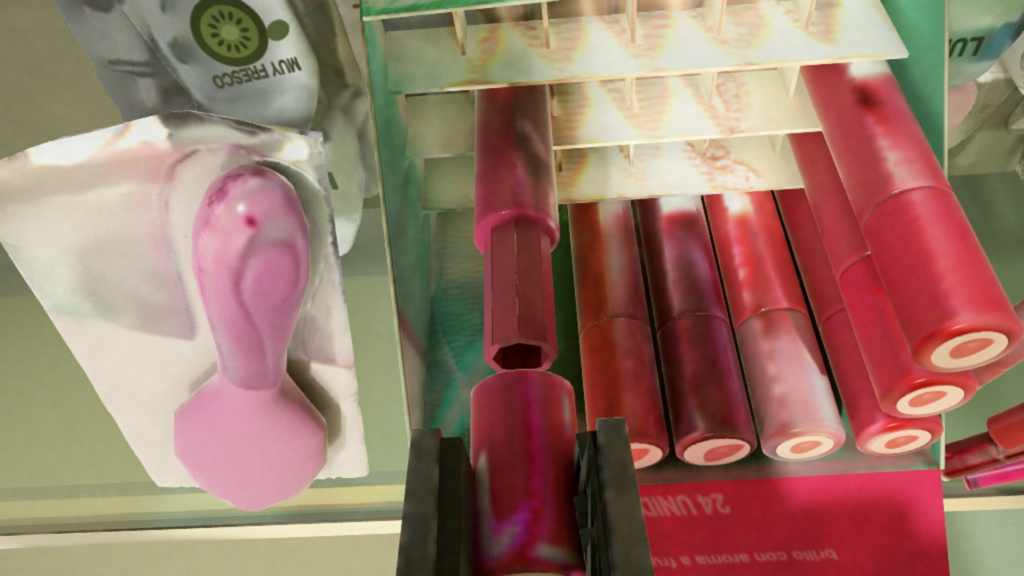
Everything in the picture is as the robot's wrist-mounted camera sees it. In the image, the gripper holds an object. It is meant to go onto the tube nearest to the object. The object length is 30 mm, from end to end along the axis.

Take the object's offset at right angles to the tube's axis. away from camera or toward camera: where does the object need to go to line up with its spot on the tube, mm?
away from camera, 3 mm
